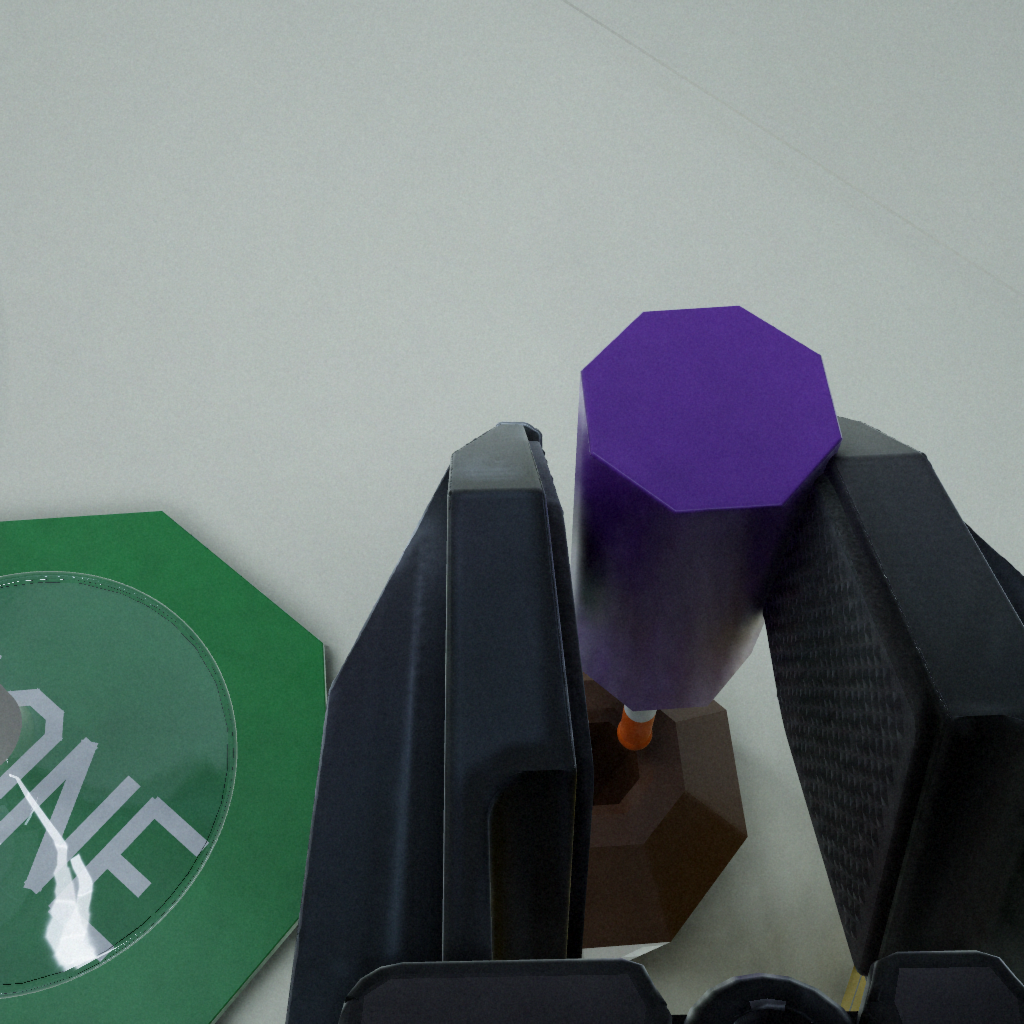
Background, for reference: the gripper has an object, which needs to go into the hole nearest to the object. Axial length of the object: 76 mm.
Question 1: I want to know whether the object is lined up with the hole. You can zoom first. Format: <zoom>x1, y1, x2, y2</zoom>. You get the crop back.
<zoom>520, 670, 760, 910</zoom>
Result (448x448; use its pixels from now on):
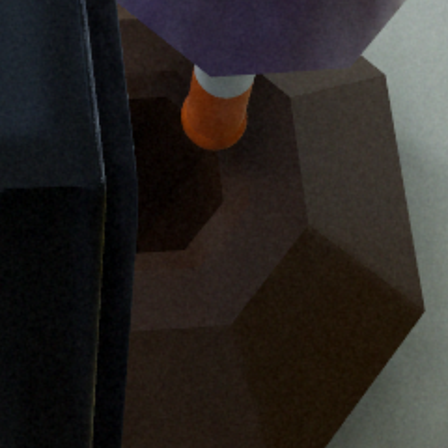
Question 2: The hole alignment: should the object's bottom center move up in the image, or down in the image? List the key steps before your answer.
Bottom at [211, 127], hole at [147, 169]
Gap along the axis ≈ 1.4 mm
Pushed straight in, it lands at [208, 132]
Its miss has a component of 38.2 px up in the image
Scale that way ≈ 13.98 px/mm
Offset = 38.2 / 13.98 = 2.7 mm
Final answer: Down
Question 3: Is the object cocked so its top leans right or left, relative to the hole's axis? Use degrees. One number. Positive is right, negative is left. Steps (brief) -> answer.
Bottom at [211, 127]
20 mm back along its center line: [234, 24]
If it were straight, that would be at [269, 43]
The difference has a component of 33.2 px left
At about 15.86 px/mm, that's 33.2 / 15.86 = 2.1 mm
Its top leans asin(2.1 / 20) = 6° that way, so its bottom points right
Final answer: -6
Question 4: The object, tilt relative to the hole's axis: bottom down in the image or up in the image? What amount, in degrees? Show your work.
Bottom at [211, 127]
20 mm back along its center line: [234, 24]
If it were straight, that would be at [269, 43]
The difference has a component of 18.9 px up in the image
At about 15.56 px/mm, that's 18.9 / 15.56 = 1.2 mm
Its top leans asin(1.2 / 20) = 3° that way, so its bottom points down in the image
Final answer: Down, 3 degrees
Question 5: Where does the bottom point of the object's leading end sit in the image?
[213, 156]
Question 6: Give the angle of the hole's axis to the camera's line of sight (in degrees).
16 degrees
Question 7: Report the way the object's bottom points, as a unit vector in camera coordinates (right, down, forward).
[0.02, 0.50, 0.87]
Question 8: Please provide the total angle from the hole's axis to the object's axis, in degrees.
7 degrees
